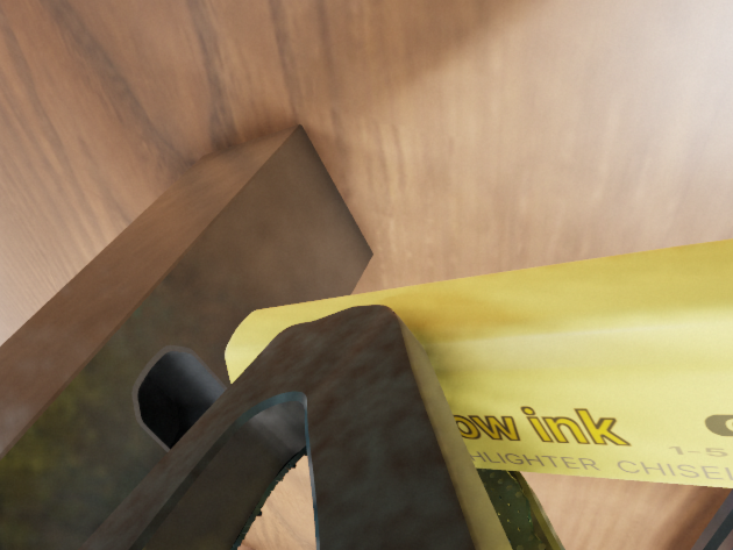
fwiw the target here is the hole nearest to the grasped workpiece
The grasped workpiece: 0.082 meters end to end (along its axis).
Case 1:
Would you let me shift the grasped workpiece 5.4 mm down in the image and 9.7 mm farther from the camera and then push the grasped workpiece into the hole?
No. Tilt the grasped workpiece's rear end 8° farther from the camera, pivoting on its leading end. Then make that move, and slide it straight in.
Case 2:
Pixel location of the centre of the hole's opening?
(194,413)
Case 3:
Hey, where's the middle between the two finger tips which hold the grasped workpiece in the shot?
(403,394)
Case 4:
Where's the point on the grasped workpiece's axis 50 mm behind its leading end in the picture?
(645,372)
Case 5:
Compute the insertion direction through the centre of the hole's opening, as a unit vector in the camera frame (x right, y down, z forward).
[-0.83, 0.11, 0.55]
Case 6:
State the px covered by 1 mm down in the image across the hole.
5.4
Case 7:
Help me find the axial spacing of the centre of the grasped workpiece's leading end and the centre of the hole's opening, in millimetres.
32.0 mm
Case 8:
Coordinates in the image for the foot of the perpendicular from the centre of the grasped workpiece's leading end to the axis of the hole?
(327,419)
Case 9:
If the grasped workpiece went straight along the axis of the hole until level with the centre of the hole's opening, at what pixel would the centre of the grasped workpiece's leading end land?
(153,382)
